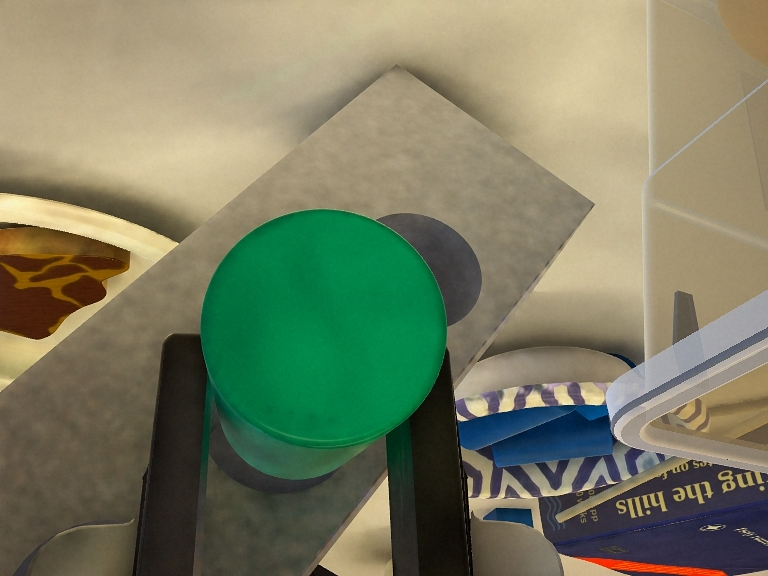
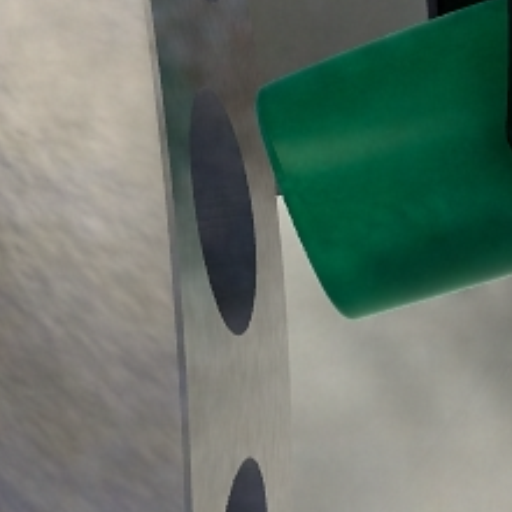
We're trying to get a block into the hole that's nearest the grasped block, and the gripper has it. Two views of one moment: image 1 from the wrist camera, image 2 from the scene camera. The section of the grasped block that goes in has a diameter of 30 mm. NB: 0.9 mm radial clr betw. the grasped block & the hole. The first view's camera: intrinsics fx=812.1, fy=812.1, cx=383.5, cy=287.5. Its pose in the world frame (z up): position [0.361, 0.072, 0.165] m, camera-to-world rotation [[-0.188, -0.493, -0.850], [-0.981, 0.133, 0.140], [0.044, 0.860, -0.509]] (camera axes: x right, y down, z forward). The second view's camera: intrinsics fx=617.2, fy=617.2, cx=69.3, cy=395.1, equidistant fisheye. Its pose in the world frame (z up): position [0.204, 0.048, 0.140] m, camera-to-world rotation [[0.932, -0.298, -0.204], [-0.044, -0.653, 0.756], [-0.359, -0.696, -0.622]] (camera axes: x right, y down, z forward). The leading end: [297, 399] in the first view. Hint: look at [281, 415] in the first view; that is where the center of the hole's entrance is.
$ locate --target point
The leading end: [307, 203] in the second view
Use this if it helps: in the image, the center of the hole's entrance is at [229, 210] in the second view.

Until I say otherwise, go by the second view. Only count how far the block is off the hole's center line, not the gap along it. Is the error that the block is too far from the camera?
No
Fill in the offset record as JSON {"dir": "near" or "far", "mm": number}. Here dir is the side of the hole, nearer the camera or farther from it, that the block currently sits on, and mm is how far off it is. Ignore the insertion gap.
{"dir": "near", "mm": 2.3}
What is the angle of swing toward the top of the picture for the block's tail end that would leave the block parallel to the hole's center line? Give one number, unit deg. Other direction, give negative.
-14
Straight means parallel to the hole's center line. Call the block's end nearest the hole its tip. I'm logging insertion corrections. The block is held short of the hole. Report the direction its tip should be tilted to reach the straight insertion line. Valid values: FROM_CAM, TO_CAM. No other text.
TO_CAM
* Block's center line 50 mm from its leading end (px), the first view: [319, 343]
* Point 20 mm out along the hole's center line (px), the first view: [292, 373]
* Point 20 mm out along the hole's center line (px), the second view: [386, 195]
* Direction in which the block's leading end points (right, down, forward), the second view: [-0.78, 0.24, 0.59]
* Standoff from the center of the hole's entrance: 10.3 mm
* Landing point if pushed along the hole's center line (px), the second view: [225, 212]
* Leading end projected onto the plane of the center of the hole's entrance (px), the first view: [291, 419]
